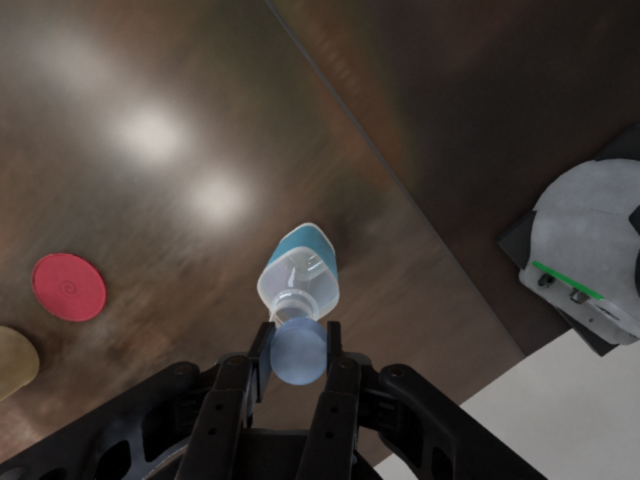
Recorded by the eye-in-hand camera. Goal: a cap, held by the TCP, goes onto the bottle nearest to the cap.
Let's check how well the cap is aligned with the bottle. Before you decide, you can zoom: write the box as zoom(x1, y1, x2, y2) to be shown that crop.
zoom(230, 270, 370, 410)
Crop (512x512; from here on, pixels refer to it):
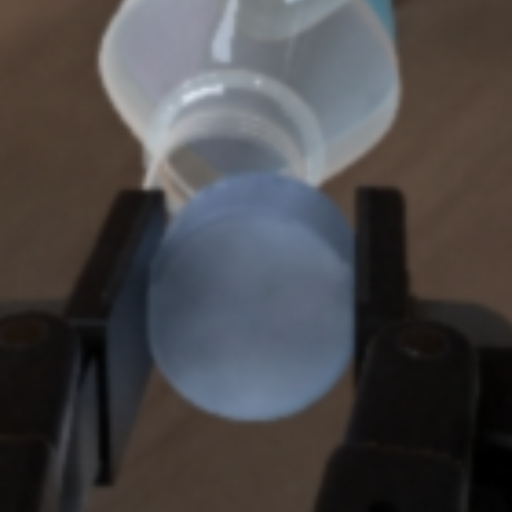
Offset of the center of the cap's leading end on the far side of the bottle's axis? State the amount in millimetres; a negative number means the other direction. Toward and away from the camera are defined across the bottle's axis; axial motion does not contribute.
1.5
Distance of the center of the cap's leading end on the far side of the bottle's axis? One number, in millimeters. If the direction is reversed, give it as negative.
1.5
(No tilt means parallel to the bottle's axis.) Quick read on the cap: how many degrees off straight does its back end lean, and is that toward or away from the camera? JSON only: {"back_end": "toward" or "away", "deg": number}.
{"back_end": "toward", "deg": 14}
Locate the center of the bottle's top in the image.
(224, 204)
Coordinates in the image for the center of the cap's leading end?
(260, 272)
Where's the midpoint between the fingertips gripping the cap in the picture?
(261, 249)
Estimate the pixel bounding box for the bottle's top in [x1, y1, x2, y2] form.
[142, 130, 305, 276]
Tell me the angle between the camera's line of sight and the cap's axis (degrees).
21°
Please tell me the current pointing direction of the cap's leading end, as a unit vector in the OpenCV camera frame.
[0.02, -0.02, 1.00]
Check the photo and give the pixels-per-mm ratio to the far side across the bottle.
5.4
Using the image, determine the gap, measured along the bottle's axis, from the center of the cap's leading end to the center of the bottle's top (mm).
14.3 mm
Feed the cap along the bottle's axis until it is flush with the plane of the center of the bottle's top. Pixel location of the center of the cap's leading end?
(267, 220)
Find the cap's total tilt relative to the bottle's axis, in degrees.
14°
